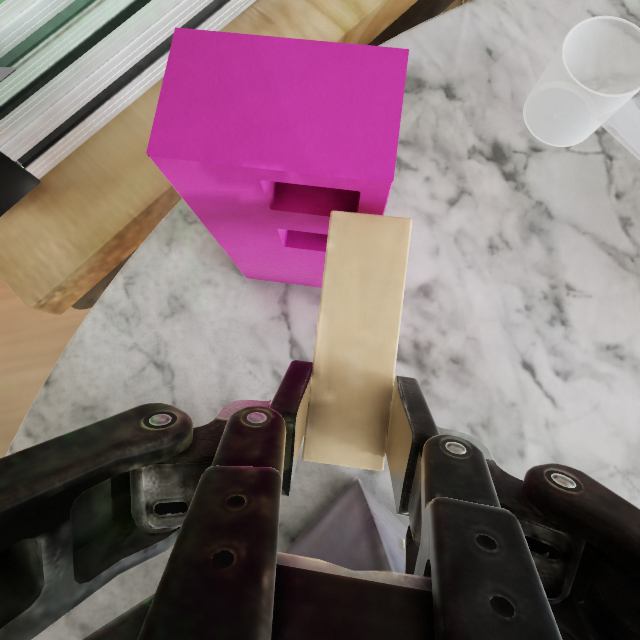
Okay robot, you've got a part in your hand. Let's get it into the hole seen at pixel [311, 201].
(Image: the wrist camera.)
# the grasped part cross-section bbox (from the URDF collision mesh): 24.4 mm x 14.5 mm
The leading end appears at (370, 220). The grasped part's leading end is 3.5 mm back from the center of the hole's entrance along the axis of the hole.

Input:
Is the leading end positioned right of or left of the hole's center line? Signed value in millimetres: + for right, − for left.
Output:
+19.0
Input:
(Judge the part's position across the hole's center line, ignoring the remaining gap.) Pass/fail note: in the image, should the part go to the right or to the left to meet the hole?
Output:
To the left
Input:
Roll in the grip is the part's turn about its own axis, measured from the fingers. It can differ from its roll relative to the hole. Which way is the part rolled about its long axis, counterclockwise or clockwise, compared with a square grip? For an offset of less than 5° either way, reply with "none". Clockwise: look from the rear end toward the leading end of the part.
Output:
none
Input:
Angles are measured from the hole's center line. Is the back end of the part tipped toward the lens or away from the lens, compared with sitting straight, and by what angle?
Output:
Away from the lens, 9°
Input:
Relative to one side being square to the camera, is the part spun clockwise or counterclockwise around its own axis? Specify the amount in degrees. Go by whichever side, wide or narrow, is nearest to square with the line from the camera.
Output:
2° clockwise
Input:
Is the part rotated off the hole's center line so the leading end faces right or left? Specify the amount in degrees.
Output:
1° left
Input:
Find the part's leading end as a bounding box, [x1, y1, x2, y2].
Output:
[330, 209, 413, 229]
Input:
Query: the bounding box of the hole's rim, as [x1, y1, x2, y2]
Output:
[259, 179, 360, 219]
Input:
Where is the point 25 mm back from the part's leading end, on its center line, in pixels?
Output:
(360, 299)
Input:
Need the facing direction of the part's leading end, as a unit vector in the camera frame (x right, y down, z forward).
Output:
[0.12, -0.99, 0.01]
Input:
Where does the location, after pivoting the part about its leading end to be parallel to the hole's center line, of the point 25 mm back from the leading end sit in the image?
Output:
(360, 297)
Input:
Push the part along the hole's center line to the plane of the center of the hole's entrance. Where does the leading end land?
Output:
(371, 209)
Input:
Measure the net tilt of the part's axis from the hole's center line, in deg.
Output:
9
